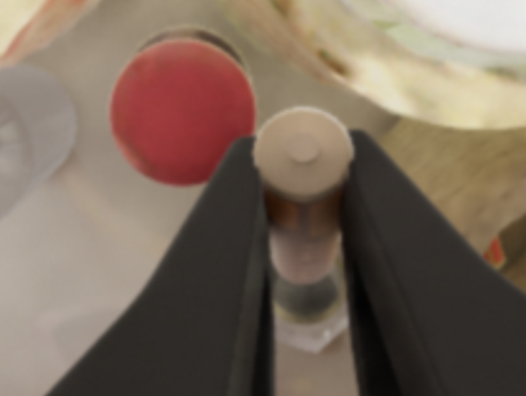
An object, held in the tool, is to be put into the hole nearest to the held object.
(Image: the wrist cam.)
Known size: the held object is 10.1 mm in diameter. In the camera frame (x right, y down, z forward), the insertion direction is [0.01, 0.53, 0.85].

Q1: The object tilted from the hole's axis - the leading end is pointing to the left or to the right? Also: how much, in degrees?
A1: 0 degrees

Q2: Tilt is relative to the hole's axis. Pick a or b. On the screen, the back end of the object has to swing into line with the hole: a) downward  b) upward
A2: b

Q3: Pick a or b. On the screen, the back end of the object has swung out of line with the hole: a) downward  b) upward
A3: a

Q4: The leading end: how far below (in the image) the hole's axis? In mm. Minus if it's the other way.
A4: 3

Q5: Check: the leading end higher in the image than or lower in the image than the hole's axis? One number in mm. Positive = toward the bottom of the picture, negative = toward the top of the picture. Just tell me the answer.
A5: 3

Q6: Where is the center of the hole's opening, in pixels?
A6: (305, 282)

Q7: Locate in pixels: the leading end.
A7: (303, 254)

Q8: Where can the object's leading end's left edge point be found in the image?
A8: (272, 254)

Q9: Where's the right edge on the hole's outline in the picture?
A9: (341, 281)

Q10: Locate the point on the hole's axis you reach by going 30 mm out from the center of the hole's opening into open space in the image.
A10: (304, 237)

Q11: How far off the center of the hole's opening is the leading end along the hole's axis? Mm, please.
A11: Hard to tell when looking along the axis: about 25 to 40 mm. A look from the side would help.

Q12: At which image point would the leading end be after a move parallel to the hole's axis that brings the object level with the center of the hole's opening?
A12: (304, 297)
